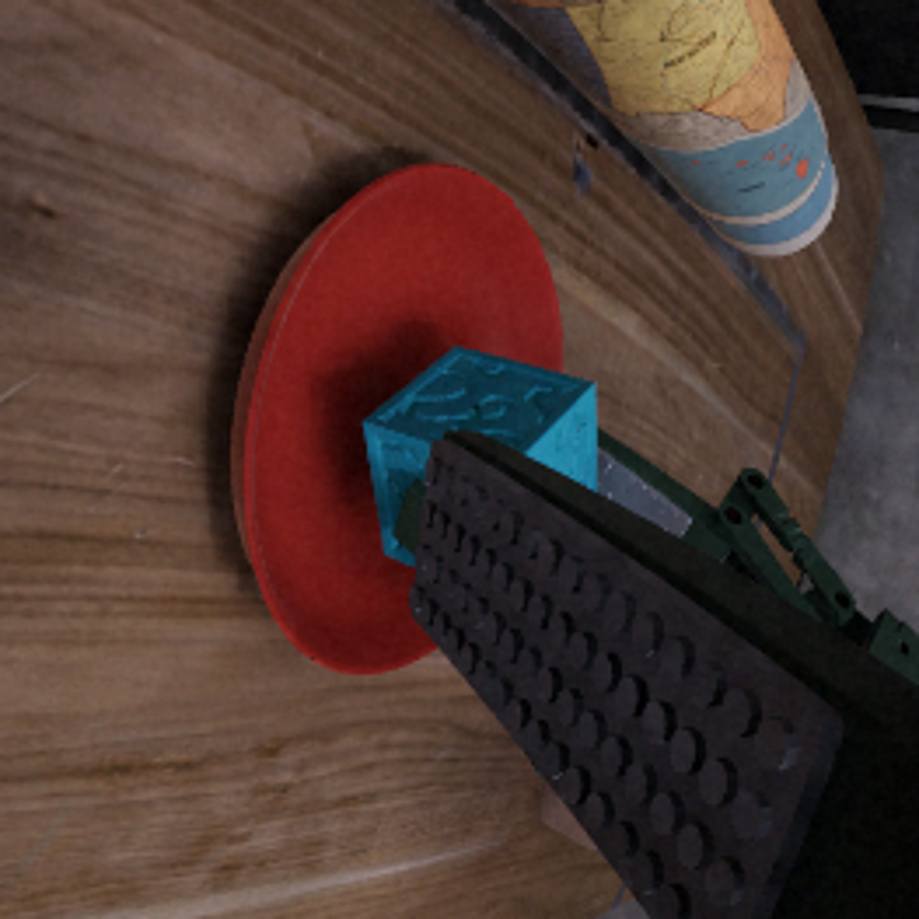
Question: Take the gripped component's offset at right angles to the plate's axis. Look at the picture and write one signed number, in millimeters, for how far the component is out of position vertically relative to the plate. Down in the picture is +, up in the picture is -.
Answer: +8 mm

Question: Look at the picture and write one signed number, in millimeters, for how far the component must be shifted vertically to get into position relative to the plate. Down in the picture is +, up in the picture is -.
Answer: -8 mm

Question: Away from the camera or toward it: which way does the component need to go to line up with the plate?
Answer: away

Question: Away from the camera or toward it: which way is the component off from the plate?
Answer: toward

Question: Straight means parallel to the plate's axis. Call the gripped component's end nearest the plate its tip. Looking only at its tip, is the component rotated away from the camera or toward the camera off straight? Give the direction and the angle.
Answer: Toward the camera, 3°

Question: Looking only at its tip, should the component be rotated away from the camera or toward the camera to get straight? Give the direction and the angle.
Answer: Away from the camera, 3°

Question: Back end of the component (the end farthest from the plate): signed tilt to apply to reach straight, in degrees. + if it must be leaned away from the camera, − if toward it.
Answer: -3°
